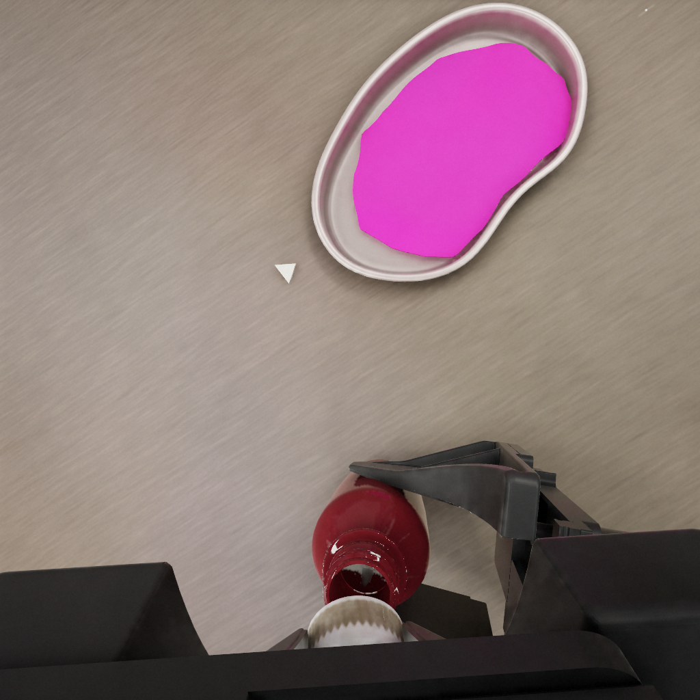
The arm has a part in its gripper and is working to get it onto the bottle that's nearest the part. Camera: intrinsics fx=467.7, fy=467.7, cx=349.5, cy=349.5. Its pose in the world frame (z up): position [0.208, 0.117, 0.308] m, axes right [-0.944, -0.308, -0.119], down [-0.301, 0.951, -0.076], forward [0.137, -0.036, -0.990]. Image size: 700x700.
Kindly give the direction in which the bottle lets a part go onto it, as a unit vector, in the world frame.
[0.00, 0.00, -1.00]
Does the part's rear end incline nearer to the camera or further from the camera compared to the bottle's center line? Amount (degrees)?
further, 17°
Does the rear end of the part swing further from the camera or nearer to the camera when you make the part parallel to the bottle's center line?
nearer
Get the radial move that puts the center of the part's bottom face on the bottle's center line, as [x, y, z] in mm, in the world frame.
[1.8, -4.1, 0.0]
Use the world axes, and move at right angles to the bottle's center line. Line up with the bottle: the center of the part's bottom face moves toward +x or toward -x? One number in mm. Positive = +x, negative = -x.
1.8
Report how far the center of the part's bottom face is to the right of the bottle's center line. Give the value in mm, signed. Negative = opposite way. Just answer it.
1.4
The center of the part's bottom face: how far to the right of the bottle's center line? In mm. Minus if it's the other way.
1.4
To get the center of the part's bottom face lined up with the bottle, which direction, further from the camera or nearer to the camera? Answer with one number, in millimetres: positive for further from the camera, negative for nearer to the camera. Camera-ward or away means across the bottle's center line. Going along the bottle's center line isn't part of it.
-4.3
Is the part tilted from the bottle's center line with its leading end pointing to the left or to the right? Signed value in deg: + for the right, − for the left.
-14
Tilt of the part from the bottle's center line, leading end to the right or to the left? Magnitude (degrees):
left, 14°
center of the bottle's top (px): [359, 595]
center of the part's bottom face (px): [355, 635]
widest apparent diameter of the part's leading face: 97 px
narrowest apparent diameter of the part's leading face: 78 px
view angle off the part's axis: 46°
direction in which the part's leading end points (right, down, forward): [-0.06, -0.25, 0.97]
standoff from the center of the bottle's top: 17.3 mm
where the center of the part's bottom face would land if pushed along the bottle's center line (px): [360, 609]
